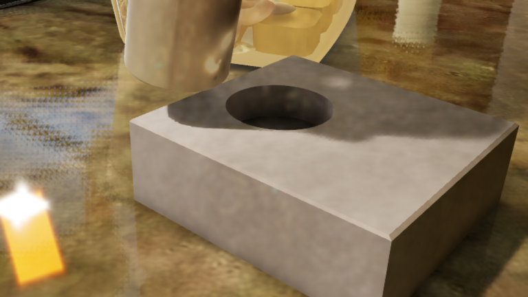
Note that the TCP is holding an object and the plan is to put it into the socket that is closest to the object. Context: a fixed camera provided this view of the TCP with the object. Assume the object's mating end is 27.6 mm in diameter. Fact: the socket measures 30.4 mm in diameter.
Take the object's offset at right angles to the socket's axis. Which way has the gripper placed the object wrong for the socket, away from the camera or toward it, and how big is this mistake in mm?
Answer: Toward the camera, 2 mm.

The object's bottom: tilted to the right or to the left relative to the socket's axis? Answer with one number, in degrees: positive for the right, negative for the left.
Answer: -8

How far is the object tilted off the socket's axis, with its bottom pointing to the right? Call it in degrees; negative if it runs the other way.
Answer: -8

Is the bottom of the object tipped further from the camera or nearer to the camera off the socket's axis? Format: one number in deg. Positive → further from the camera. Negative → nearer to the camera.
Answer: 9
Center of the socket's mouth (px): (280, 105)
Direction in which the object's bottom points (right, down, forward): [-0.19, 0.79, 0.58]
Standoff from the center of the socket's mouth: 1.2 cm
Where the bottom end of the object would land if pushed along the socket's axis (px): (178, 106)
